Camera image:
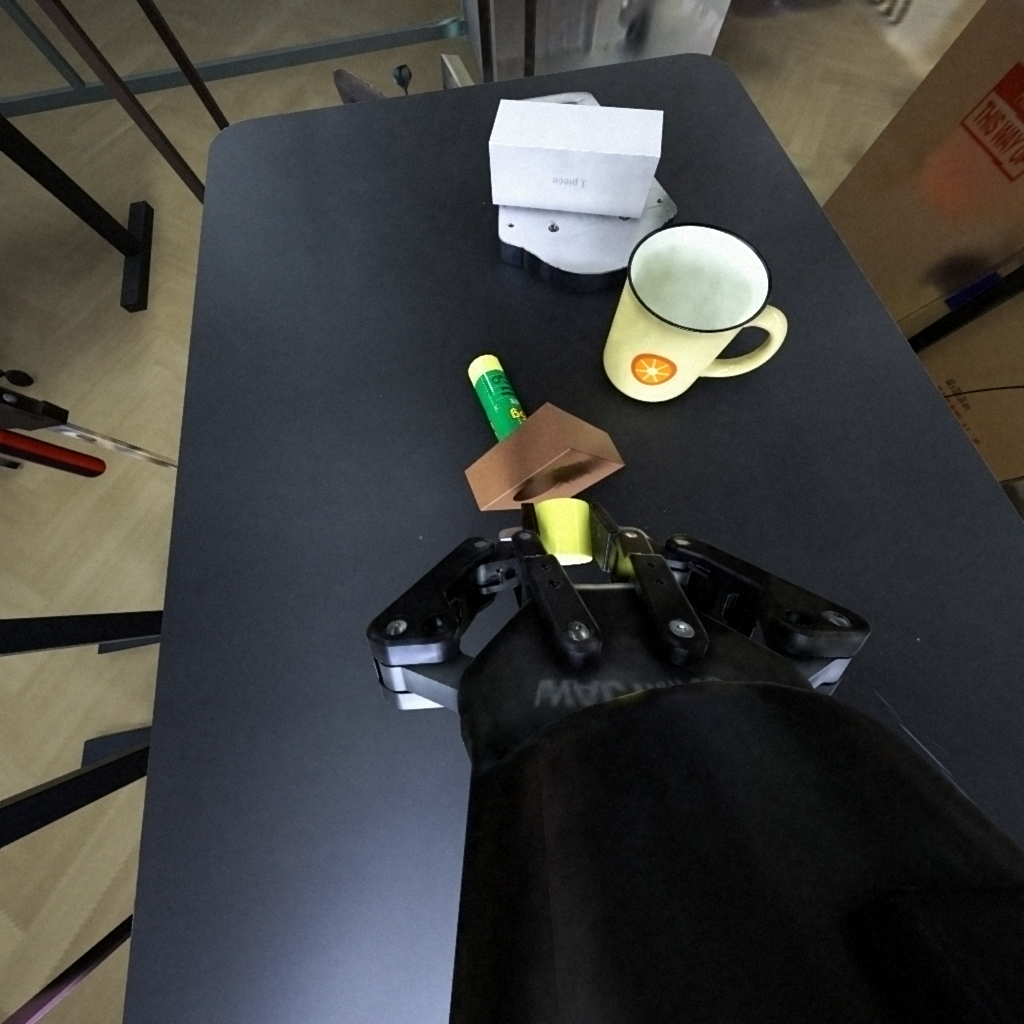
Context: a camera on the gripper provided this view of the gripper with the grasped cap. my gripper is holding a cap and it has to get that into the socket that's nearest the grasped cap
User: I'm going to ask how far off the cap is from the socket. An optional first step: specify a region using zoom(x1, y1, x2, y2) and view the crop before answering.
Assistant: zoom(450, 420, 640, 610)
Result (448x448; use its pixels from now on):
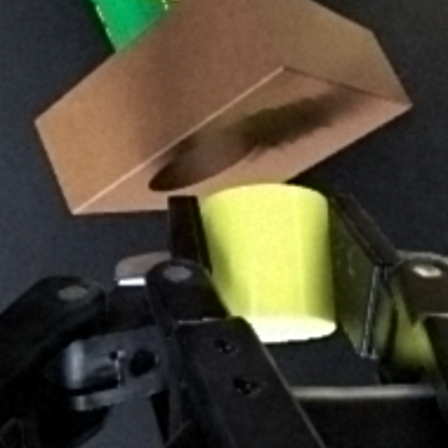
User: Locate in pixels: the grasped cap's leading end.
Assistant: [261, 206]
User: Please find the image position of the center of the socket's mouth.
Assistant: [204, 163]
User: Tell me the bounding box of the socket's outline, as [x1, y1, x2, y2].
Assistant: [148, 132, 259, 192]
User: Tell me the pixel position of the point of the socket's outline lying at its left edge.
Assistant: [150, 189]
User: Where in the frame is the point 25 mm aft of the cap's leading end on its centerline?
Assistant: [266, 311]
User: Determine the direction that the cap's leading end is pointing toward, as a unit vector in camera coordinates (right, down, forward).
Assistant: [0.00, -0.95, 0.31]
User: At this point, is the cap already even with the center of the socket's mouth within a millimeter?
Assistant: no
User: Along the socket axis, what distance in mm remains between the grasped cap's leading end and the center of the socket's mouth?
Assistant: 19 mm
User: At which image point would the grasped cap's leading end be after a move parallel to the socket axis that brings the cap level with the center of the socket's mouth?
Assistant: [228, 137]
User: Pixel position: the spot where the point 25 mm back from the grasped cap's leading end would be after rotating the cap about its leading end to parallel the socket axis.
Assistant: [307, 303]
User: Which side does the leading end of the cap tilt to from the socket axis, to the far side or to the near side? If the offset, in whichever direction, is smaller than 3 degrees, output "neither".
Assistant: far side
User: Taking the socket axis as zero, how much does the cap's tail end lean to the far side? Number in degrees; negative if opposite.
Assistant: -9
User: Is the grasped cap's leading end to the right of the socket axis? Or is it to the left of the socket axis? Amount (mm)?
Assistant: right, 8 mm
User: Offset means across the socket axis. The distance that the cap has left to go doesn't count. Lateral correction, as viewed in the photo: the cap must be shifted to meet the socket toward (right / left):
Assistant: Left
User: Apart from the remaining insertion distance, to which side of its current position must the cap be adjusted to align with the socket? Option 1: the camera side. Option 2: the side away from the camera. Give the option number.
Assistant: 2
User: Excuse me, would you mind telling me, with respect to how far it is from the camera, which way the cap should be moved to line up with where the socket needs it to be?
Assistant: Farther from the camera
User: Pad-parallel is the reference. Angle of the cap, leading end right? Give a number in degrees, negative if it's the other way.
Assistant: 1
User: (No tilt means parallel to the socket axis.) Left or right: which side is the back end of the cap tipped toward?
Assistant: Left
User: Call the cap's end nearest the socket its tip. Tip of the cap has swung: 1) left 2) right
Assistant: 2
